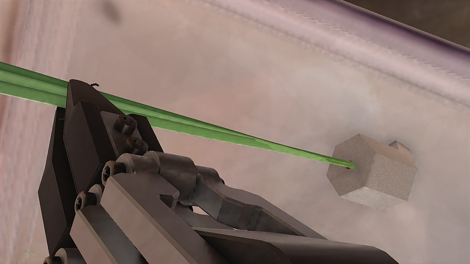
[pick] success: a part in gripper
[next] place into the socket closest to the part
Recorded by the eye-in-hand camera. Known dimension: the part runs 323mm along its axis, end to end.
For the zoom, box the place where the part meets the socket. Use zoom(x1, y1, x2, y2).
zoom(310, 100, 410, 200)
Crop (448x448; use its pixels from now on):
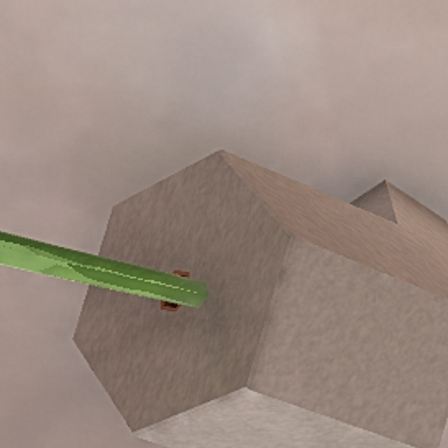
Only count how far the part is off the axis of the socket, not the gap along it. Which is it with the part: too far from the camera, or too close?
Too close to the camera, 6.6 mm.
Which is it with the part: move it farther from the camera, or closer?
Move it farther from the camera, 6.6 mm.
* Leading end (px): x=200, y=295
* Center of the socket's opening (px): x=175, y=291
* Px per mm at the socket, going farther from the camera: 5.3
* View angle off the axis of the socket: 48 degrees
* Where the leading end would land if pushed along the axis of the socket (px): x=210, y=298
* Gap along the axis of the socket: 1.8 mm
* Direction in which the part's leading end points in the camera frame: [0.77, 0.20, 0.61]
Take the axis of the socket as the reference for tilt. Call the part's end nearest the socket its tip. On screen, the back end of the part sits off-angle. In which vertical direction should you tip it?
Up
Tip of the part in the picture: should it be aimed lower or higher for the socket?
lower
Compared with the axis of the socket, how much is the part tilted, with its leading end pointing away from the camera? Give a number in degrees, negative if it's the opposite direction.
10
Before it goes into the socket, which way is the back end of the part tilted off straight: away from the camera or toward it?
The back end is tilted 10° toward the camera.
